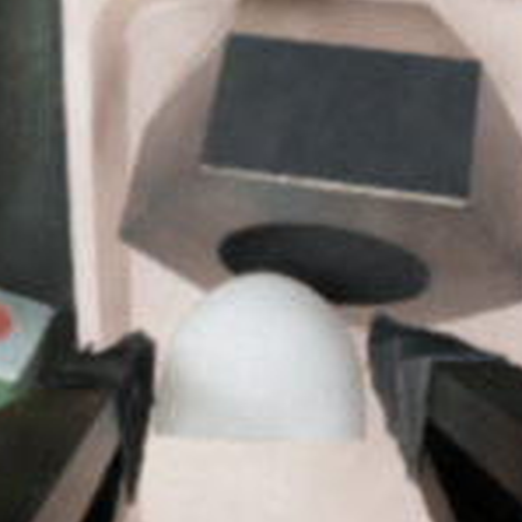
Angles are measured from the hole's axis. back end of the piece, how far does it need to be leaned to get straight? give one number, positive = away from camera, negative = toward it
-9.5°
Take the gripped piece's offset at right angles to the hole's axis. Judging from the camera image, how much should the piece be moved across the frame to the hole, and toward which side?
11 mm toward the right
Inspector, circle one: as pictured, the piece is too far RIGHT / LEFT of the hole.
Left
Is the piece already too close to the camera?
Yes
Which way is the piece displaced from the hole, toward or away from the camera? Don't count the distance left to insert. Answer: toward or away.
toward
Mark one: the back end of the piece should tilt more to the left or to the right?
left
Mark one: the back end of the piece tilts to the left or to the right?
right
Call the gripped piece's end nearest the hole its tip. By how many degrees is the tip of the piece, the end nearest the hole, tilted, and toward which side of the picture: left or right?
7.9° to the left
